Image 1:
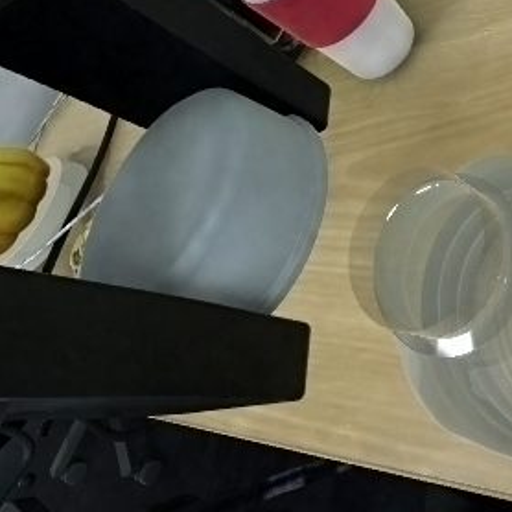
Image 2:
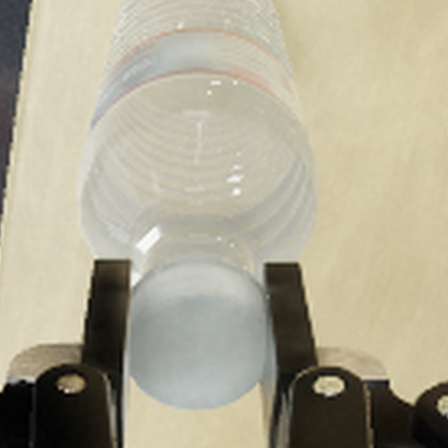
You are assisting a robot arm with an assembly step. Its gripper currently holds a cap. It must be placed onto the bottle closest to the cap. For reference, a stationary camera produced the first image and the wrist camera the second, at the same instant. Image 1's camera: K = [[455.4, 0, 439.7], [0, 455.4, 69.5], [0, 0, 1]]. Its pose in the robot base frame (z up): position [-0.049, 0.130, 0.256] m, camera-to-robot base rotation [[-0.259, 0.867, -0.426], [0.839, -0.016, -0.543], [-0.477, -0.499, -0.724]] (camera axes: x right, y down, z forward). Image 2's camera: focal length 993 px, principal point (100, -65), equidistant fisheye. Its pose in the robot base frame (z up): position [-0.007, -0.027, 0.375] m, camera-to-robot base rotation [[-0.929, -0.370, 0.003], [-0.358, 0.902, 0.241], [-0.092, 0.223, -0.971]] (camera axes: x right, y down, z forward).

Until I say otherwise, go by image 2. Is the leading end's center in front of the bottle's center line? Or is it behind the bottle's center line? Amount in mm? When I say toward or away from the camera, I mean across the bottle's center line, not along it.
10.9 mm in front
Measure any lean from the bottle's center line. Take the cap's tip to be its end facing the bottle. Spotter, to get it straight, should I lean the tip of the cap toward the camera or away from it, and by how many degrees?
Toward the camera, 4°
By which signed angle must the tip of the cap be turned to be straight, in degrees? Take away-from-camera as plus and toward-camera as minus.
-4°
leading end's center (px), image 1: (245, 218)
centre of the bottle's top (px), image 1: (433, 252)
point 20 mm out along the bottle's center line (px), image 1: (364, 222)
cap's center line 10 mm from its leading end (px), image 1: (173, 196)
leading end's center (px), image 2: (197, 321)
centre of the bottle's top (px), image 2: (196, 281)
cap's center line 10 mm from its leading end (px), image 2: (197, 348)
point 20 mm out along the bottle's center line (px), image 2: (195, 333)
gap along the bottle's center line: 31.0 mm
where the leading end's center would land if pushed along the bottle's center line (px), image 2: (197, 240)
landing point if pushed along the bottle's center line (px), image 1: (381, 263)
